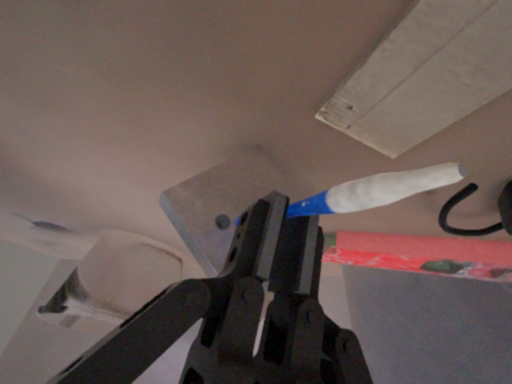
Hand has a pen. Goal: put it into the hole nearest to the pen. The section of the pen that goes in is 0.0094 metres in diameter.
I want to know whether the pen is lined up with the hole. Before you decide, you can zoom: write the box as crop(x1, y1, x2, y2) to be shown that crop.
crop(190, 190, 290, 290)
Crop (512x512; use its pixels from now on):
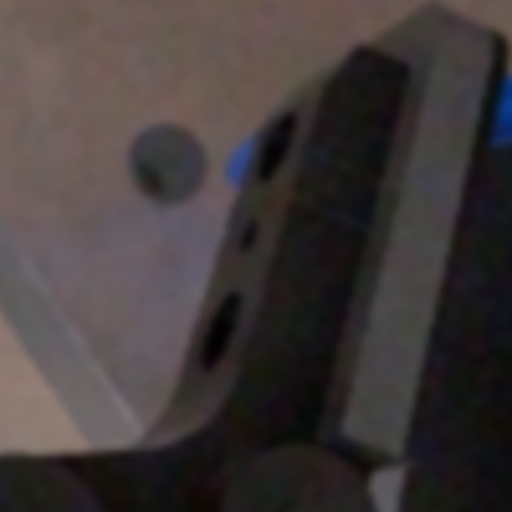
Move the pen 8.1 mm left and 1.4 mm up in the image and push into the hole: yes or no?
No. Swing the pen's back end 3° right and 11° up in the image, pivoting on its leading end. Then make that move, and push it straight in.
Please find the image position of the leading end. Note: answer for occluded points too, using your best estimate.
(229, 174)
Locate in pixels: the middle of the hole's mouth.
(168, 163)
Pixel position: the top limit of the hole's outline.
(171, 123)
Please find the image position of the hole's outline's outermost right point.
(208, 168)
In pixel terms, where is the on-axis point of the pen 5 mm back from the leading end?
(240, 172)
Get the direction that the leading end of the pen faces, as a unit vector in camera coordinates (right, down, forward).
[-0.39, 0.18, 0.90]
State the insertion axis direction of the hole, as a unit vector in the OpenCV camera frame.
[-0.45, 0.35, 0.82]
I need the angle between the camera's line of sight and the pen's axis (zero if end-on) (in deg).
18
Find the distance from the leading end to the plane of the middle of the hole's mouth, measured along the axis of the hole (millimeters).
3.2
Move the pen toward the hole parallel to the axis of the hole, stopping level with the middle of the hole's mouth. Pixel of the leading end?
(221, 180)
